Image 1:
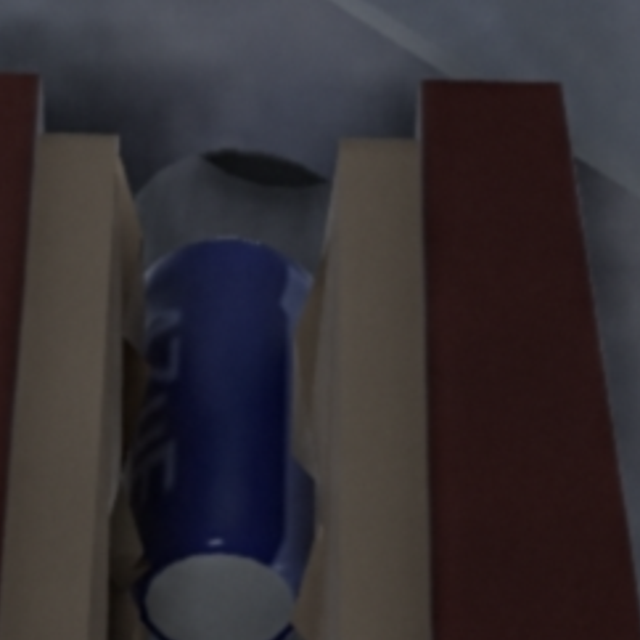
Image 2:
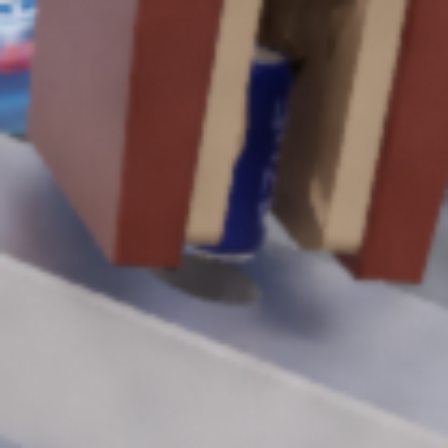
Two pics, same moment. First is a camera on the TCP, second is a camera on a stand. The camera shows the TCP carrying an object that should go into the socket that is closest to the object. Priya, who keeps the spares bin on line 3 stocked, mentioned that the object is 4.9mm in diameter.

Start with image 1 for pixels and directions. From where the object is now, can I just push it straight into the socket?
No. Tilt the object's rear end 8° left and 3° to the near side, pivoting on its leading end. Then guide it straight in.
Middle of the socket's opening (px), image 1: (246, 245)
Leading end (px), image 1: (228, 292)
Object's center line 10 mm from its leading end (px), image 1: (220, 576)
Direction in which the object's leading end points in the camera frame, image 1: [0.04, -0.67, 0.74]
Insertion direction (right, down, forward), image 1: [0.16, -0.62, 0.77]
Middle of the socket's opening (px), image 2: (203, 277)
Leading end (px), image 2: (217, 247)
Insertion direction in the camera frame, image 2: [-0.26, 0.89, 0.37]
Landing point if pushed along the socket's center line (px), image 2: (207, 278)
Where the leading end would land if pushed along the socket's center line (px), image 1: (237, 247)
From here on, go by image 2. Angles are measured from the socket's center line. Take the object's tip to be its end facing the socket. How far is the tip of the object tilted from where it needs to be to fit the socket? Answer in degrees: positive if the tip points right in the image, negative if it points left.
+8°
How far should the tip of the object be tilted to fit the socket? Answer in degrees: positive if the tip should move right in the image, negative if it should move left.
-8°
